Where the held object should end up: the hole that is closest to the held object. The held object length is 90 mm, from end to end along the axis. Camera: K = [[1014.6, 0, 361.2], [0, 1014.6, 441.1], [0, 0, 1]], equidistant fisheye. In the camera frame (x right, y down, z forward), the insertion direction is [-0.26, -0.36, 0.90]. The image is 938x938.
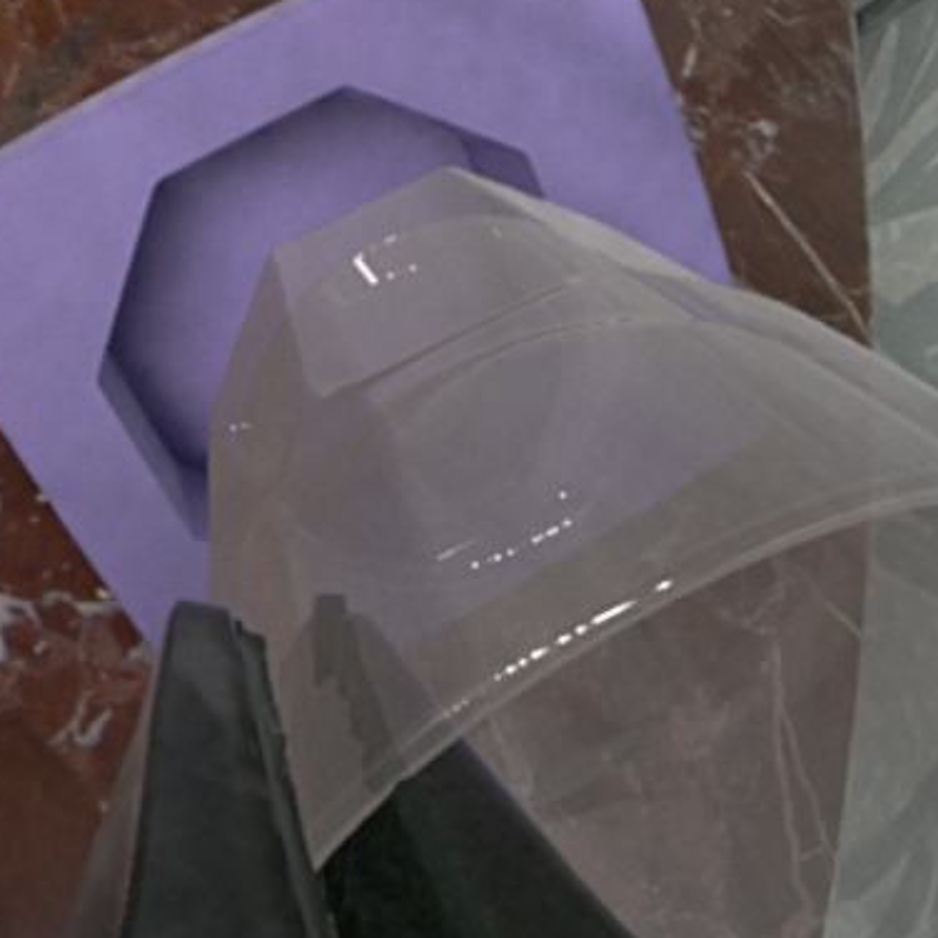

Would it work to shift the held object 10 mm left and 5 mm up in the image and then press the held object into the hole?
Not yet. Tilt the held object's rear end 9° up in the image, pivoting on its leading end. Then make that move, and push it straight in.
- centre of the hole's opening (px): (357, 347)
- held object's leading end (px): (437, 384)
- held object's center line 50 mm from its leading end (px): (572, 604)
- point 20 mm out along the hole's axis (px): (398, 391)
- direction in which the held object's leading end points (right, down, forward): [-0.23, -0.51, 0.83]
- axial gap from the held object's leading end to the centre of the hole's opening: 5 mm
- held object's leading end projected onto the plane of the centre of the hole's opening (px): (425, 373)
